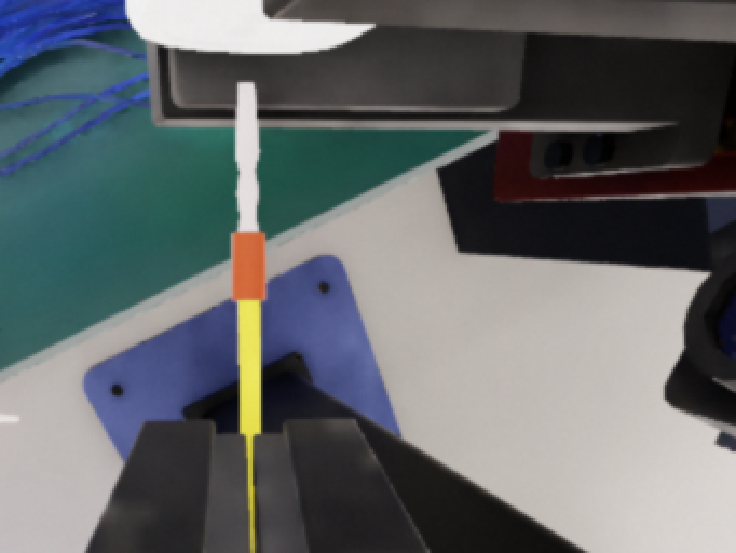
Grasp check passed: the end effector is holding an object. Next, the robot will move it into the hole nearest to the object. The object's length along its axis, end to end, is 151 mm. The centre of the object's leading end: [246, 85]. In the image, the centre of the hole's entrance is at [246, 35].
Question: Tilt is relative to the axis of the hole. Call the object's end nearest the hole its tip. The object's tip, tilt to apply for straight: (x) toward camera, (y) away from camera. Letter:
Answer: x

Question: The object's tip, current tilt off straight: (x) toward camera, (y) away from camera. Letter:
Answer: y

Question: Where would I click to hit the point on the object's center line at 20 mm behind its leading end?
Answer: [249, 326]

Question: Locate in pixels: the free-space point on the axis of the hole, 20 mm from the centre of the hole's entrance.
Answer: [249, 287]

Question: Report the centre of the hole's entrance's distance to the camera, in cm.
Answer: 6.6 cm

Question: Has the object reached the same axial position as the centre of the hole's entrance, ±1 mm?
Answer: No

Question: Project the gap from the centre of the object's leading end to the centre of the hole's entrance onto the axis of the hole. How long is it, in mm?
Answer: 3.5 mm

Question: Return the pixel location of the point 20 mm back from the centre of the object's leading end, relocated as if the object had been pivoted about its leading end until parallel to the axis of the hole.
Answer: [249, 324]

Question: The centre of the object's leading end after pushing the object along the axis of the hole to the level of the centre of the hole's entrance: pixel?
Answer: [245, 37]

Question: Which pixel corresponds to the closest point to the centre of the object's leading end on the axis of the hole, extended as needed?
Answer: [246, 83]
